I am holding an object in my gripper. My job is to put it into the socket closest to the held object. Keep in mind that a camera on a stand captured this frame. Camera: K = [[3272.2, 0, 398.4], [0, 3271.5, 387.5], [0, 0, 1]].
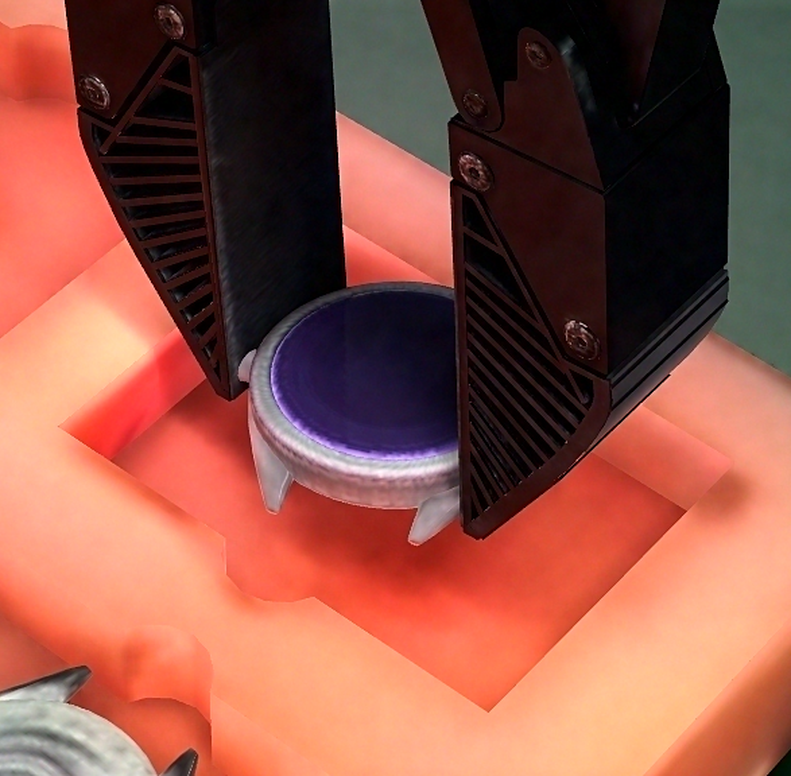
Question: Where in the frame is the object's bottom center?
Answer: (397, 423)

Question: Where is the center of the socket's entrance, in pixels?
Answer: (395, 445)

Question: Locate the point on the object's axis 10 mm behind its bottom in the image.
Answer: (396, 371)

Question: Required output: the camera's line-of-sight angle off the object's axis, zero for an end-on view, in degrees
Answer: 46.7

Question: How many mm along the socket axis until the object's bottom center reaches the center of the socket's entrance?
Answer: 3.5 mm

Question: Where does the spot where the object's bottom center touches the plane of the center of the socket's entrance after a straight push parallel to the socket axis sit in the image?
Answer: (397, 439)

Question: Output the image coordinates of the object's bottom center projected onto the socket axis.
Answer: (396, 428)

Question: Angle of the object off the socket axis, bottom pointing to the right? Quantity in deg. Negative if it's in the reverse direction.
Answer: +1.9

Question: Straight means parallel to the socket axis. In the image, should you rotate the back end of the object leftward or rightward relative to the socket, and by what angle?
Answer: Rightward, 1.9°

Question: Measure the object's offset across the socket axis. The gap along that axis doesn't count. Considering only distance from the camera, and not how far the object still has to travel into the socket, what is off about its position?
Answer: It is too far from the camera

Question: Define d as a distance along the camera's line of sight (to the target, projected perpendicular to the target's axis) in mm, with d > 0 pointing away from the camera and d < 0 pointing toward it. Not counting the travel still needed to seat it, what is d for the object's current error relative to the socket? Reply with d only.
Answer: 1.0

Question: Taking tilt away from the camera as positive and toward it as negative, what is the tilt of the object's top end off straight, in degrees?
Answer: +3.2°
